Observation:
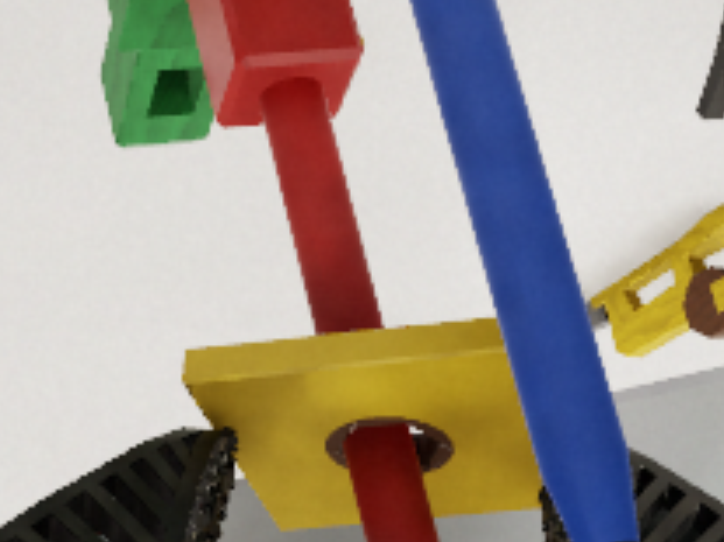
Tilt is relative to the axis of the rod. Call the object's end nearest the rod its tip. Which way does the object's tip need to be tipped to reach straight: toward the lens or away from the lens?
Toward the lens, by 11°.

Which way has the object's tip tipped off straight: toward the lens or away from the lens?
Away from the lens, by 11°.

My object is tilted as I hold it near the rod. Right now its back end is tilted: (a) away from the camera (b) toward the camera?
b

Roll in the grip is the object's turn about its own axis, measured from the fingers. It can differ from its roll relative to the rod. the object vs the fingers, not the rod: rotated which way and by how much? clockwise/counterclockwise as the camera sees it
counterclockwise, 19°

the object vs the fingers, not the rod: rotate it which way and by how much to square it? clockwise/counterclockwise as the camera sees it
clockwise, 19°

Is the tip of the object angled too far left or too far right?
Too far right

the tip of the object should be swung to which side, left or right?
left

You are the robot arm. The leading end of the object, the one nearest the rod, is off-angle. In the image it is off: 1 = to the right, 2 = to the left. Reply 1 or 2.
1

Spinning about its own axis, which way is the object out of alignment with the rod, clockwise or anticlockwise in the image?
It's out anticlockwise.

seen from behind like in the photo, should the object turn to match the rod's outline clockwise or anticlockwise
clockwise

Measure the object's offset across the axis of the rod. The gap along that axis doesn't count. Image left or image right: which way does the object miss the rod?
Image right

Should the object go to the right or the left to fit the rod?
It should go to the left.

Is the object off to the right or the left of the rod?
It's off to the right.
